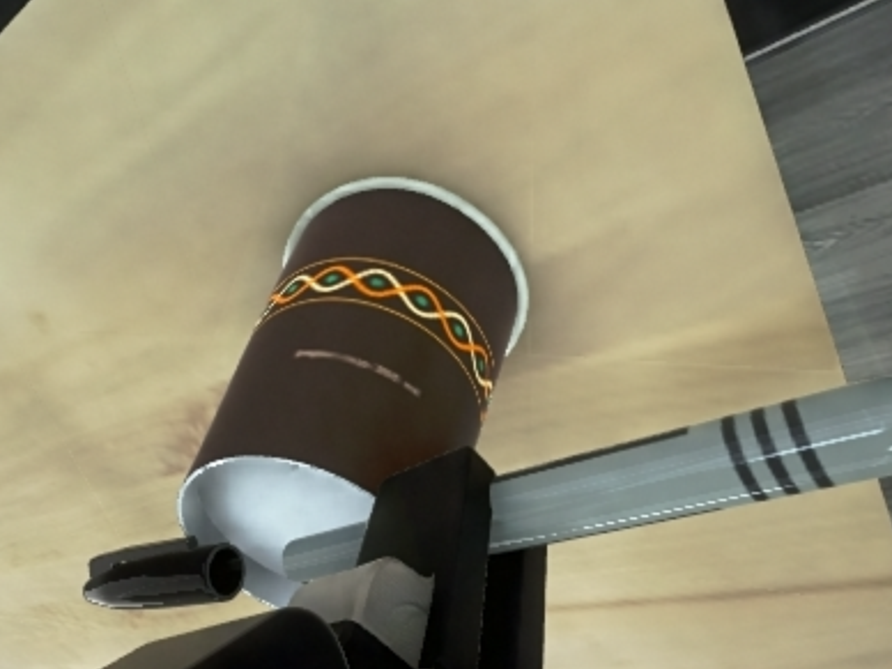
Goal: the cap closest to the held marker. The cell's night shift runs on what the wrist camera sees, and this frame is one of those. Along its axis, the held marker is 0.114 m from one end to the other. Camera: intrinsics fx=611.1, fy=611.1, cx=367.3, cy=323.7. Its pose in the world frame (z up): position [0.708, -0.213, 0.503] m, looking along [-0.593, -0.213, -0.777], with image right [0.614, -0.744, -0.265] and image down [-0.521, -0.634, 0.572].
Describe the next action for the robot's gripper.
Swing the held marker's tail end 3° toward the bottom of the picture and 10° away from the viewer, pivoting on its leading end. Move the held marker 2.3 mm toward the viewer. Then guide it straight in.

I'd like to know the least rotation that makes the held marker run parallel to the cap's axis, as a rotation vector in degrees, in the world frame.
[1, 4, -9]

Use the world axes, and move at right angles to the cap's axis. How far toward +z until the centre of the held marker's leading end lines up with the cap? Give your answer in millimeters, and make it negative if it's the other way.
+1.6

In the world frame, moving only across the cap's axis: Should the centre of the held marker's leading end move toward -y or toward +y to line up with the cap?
+y

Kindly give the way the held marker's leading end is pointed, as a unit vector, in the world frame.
[-0.99, 0.16, -0.06]
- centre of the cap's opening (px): (226, 571)
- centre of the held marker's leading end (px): (298, 560)
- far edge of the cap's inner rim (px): (242, 568)
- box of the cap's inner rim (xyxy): [209, 548, 242, 595]
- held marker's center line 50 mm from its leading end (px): (487, 516)
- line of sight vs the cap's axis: 44°
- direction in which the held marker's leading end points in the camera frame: [-0.71, 0.38, 0.59]
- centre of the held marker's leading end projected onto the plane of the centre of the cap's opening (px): (233, 569)
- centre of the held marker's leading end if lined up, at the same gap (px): (291, 562)
